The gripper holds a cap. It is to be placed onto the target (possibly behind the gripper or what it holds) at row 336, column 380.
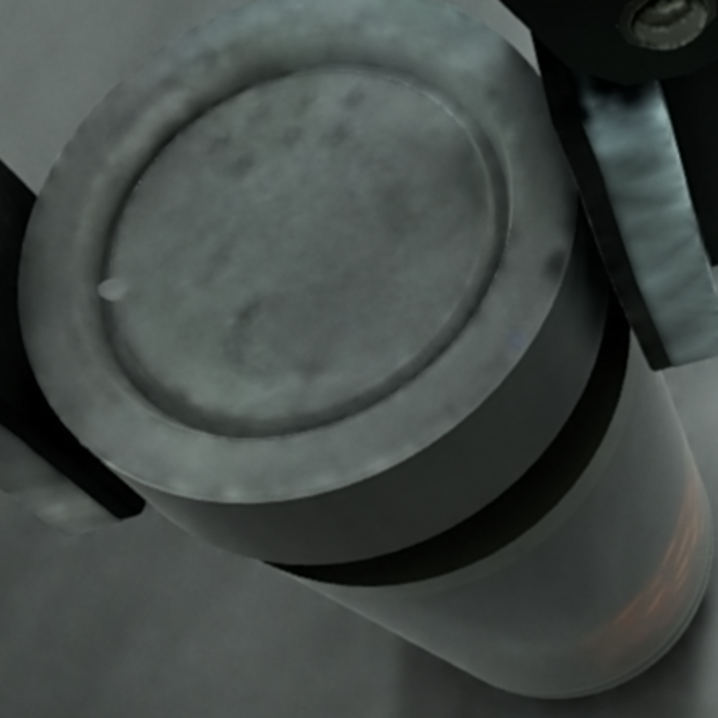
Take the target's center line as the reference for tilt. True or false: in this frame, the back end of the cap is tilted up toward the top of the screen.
True
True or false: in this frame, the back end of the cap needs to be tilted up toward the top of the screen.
False
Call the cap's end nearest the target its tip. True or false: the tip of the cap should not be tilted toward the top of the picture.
False
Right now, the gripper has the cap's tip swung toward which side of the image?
Right
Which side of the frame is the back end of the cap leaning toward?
Left
